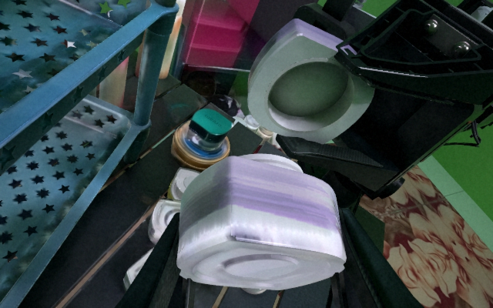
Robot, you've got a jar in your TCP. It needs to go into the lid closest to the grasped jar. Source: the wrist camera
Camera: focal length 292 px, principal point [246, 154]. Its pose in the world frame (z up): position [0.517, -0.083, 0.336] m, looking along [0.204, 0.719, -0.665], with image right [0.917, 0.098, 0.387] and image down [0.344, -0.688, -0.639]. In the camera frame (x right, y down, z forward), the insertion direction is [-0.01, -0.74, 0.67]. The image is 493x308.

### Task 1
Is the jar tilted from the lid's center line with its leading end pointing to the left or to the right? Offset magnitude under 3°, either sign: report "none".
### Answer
none
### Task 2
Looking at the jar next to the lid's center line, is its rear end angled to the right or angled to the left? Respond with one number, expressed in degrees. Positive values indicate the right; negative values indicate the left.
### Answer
-1
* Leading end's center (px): [257, 181]
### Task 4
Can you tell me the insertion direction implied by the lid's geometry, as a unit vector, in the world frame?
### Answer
[-0.13, 0.99, 0.03]
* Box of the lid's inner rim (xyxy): [267, 61, 354, 131]
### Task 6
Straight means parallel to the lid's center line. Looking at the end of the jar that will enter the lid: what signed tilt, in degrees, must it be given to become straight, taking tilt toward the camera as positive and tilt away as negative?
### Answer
-6°
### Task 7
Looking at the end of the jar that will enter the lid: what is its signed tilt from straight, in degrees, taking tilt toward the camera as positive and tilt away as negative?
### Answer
6°
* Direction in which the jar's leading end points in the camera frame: [-0.02, -0.81, 0.59]
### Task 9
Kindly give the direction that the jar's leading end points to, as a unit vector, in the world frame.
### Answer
[-0.18, 0.98, 0.11]
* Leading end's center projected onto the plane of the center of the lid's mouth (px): [254, 117]
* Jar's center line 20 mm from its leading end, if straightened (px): [259, 228]
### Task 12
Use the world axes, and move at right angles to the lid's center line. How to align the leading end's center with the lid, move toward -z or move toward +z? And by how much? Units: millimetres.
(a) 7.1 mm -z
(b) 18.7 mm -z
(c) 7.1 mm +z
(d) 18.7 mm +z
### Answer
d
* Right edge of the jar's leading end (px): [303, 175]
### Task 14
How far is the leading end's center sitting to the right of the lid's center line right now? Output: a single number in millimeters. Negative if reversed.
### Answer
-26.2
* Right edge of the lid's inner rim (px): [354, 93]
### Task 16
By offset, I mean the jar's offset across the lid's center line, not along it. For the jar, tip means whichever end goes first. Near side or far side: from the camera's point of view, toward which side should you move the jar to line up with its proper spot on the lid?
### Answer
Near side
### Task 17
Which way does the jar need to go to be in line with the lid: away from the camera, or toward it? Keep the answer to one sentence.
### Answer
It needs to go toward the camera.
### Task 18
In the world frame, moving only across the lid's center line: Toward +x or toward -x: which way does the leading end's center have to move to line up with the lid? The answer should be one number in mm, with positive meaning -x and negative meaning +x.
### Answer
-18.9
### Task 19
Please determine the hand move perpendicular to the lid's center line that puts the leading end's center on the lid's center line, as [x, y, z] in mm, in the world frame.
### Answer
[18.9, 2.0, 18.7]
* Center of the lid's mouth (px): [310, 100]
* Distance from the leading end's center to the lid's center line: 26.6 mm
